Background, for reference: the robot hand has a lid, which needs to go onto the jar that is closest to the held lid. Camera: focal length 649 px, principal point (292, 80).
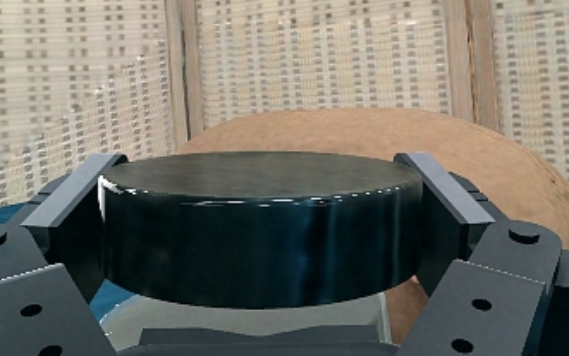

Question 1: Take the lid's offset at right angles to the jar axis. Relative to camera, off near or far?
Far
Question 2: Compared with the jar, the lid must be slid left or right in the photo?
Left
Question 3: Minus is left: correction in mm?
-4.8 mm
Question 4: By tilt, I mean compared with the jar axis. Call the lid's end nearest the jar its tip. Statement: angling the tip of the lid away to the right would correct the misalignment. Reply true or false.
true
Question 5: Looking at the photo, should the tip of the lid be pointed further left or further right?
It should be pointed further right.
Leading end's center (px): (261, 253)
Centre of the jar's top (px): (242, 304)
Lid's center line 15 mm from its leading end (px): (261, 180)
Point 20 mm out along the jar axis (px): (233, 205)
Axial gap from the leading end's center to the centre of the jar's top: 9.3 mm
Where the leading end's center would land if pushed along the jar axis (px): (265, 297)
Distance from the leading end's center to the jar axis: 5.4 mm
